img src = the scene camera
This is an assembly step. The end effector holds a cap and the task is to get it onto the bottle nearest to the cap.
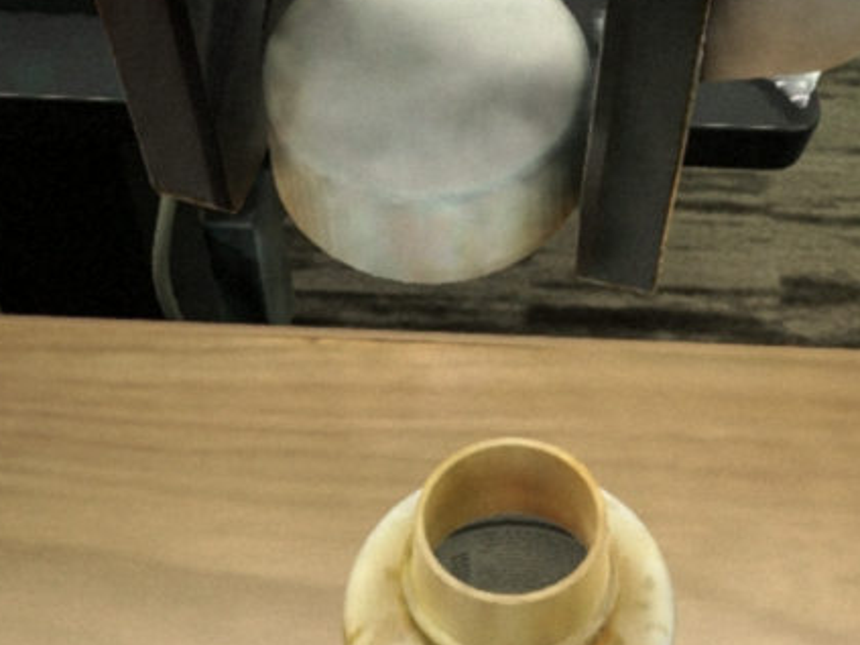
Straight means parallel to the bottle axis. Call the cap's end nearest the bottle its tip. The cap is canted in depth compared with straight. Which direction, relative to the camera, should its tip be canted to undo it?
Toward the camera

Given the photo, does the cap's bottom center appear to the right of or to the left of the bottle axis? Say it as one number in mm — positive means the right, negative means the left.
-6.9

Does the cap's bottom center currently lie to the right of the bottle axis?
no

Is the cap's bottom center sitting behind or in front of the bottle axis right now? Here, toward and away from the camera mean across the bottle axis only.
behind

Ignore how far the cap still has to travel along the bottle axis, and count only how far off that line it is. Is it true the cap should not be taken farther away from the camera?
Yes

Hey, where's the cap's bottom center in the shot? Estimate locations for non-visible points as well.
(432, 149)

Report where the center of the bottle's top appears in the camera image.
(511, 515)

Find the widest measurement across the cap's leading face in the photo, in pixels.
318 px

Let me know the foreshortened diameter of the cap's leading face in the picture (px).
257 px

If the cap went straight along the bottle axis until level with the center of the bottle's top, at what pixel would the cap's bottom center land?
(451, 491)

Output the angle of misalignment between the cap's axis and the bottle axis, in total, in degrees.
11 degrees
